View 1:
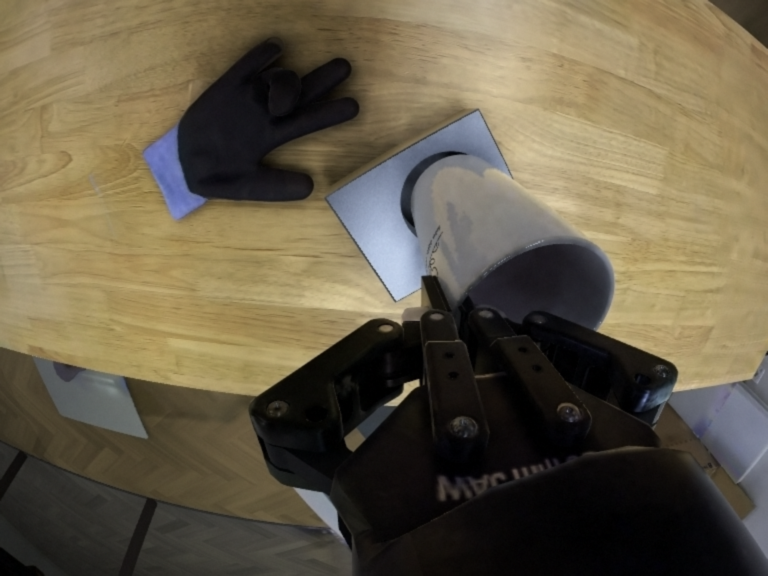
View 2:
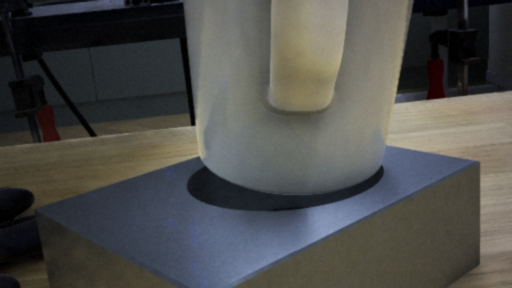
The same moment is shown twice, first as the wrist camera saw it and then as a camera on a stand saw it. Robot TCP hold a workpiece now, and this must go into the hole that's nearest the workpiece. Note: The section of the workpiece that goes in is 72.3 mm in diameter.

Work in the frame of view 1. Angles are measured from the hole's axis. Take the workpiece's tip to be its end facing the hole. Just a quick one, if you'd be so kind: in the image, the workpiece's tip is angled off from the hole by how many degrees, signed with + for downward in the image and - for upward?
-11°
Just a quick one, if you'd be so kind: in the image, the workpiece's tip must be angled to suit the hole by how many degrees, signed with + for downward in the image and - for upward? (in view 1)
+11°
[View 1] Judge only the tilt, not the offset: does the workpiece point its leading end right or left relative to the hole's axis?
Left
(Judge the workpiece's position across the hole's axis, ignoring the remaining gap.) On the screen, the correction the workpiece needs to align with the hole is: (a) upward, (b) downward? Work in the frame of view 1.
(b) downward
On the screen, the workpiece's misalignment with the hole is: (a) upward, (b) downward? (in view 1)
(a) upward
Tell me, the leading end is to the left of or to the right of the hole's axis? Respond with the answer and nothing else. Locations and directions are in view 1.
Right
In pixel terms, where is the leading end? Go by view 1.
(457, 199)
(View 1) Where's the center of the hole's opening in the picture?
(450, 201)
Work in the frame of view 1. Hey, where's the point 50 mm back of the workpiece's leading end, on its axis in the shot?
(481, 234)
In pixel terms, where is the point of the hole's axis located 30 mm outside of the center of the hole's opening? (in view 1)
(460, 212)
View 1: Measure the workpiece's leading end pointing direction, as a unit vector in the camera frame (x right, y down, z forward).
[-0.12, -0.60, 0.79]
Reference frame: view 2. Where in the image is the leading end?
(290, 152)
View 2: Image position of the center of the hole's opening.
(284, 173)
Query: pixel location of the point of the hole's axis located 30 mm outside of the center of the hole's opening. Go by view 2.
(277, 94)
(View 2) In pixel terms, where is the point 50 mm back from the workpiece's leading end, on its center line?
(295, 20)
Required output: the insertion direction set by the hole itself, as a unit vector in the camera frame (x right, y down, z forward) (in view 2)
[0.09, 0.96, 0.27]
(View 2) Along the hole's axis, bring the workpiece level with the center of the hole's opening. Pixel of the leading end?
(291, 170)
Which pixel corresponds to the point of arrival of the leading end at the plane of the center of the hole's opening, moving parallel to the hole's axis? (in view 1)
(455, 197)
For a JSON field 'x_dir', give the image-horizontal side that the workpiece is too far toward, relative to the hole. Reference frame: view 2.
right
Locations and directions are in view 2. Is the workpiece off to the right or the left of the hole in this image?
The right
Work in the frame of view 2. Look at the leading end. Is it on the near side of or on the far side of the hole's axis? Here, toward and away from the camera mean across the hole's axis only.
Far side
